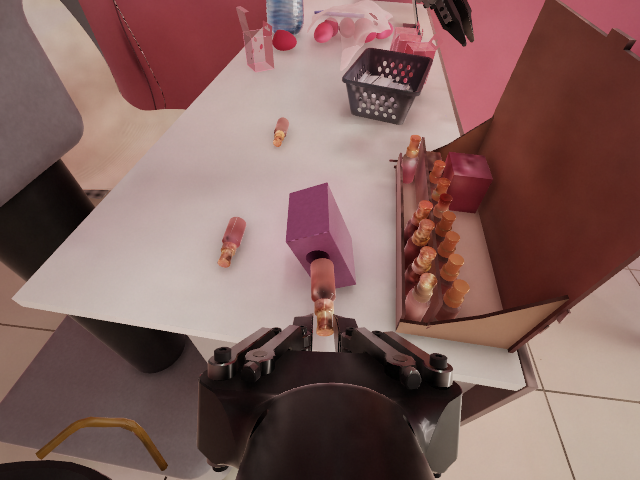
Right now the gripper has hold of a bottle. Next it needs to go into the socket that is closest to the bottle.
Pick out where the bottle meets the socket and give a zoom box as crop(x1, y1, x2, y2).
crop(270, 210, 380, 320)
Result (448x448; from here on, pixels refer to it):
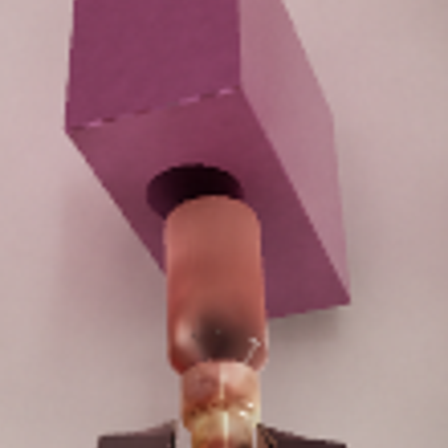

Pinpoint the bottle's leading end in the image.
(211, 219)

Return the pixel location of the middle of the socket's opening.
(194, 195)

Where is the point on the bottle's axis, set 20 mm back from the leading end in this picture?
(215, 305)

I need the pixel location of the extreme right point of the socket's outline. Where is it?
(244, 194)

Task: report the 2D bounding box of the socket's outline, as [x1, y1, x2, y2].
[145, 164, 243, 224]

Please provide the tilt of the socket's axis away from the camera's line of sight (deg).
53

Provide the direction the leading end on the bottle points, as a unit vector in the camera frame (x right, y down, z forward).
[-0.03, -0.77, 0.64]

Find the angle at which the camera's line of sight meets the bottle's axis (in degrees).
55

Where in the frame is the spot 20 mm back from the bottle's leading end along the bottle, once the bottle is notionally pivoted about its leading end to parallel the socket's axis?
(213, 304)

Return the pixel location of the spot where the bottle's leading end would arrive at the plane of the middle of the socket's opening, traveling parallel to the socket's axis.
(211, 199)

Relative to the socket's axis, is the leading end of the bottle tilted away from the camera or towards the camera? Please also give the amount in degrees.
1 degree towards

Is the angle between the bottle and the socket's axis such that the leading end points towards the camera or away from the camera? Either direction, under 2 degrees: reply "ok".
ok

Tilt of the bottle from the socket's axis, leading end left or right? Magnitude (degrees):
1 degree left
